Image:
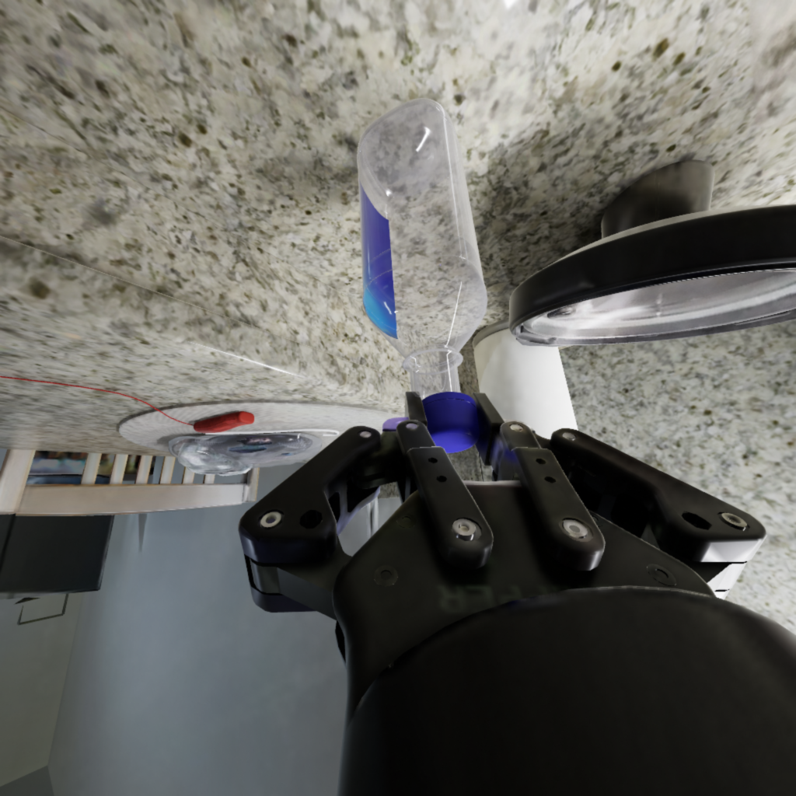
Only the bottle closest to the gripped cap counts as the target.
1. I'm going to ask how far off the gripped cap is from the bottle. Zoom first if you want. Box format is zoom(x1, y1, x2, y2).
zoom(380, 350, 500, 470)
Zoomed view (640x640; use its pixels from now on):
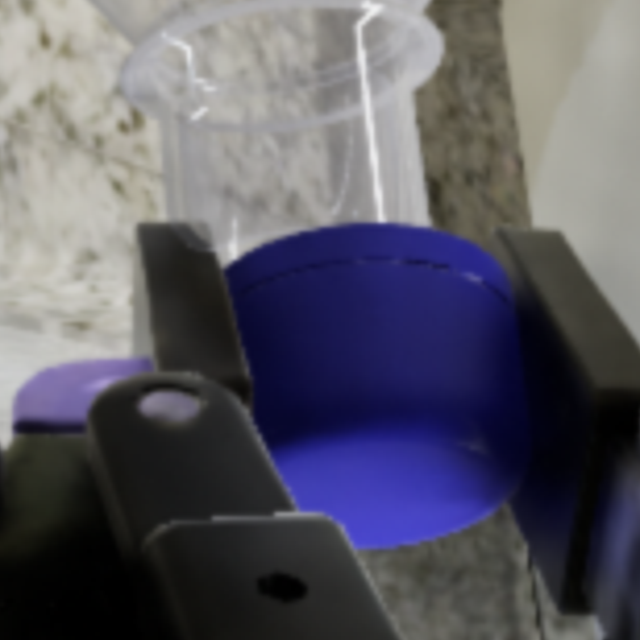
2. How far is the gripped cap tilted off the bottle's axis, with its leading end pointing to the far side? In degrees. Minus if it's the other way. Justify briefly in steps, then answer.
If it were straight, the gripped cap would be seen about 75° from end-on
It's seen about 59° from end-on
Its tail end leans 75 - 59 = 16° to the near side, so its leading end points to the far side
So: +16
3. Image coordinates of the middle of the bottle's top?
x=301, y=266
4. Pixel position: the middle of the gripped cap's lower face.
x=352, y=307
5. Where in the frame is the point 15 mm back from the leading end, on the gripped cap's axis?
x=366, y=447
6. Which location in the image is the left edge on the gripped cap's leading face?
x=197, y=322
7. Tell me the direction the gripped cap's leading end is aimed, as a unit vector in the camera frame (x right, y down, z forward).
[0.00, -0.84, 0.55]
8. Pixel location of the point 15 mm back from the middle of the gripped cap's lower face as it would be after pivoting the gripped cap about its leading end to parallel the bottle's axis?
x=370, y=461
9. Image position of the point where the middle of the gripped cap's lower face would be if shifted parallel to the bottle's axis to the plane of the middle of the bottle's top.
x=347, y=262
